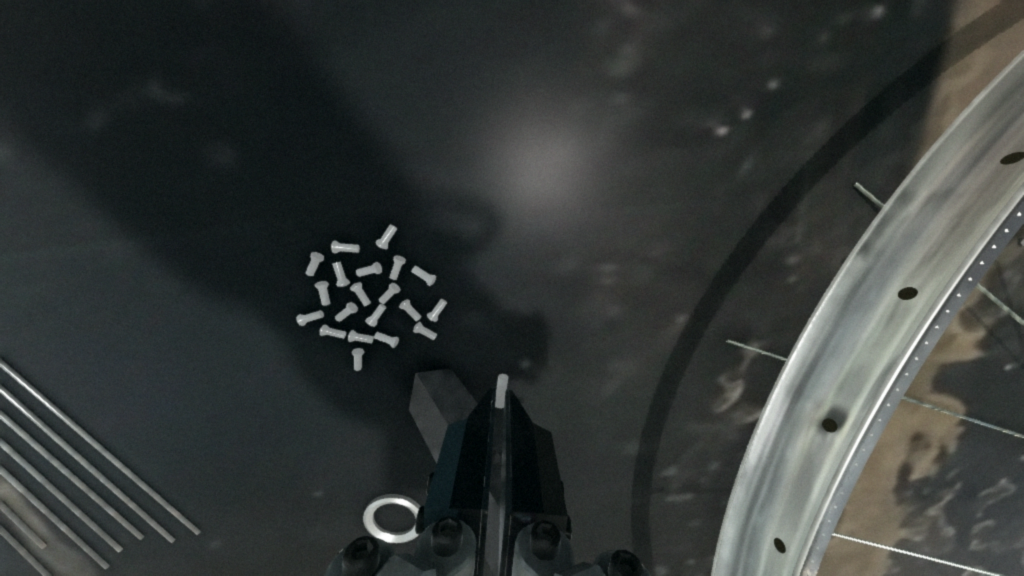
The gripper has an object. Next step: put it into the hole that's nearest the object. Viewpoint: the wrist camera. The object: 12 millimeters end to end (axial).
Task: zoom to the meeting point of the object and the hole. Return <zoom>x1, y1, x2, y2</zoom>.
<zoom>420, 360, 560, 500</zoom>
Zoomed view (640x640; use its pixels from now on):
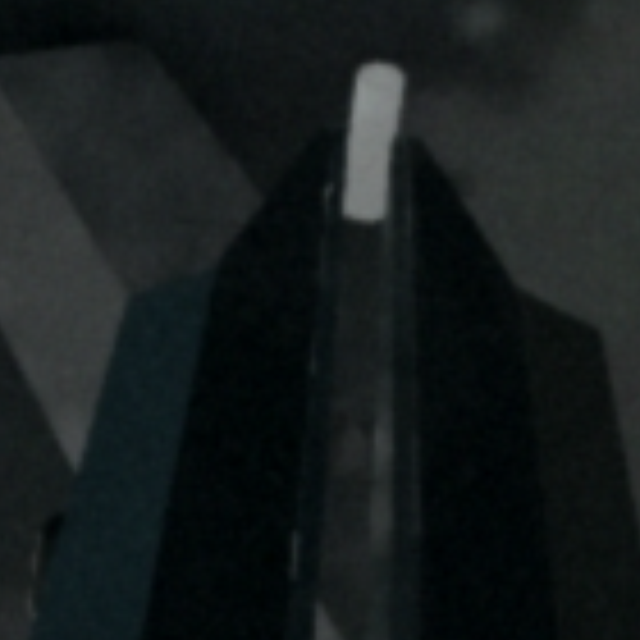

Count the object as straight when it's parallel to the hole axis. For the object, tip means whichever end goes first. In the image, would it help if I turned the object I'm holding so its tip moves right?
No

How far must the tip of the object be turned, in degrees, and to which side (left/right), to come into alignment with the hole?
6 degrees, left

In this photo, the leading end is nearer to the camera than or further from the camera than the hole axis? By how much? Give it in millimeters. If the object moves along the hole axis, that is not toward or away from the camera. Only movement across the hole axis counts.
2 mm nearer
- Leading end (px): (362, 205)
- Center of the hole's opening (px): (323, 440)
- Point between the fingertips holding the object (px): (367, 149)
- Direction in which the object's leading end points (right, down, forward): [-0.13, 0.94, 0.32]
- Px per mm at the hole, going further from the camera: 8.6
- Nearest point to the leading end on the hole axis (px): (390, 196)
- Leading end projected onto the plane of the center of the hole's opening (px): (296, 452)
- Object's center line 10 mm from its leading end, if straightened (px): (390, 100)
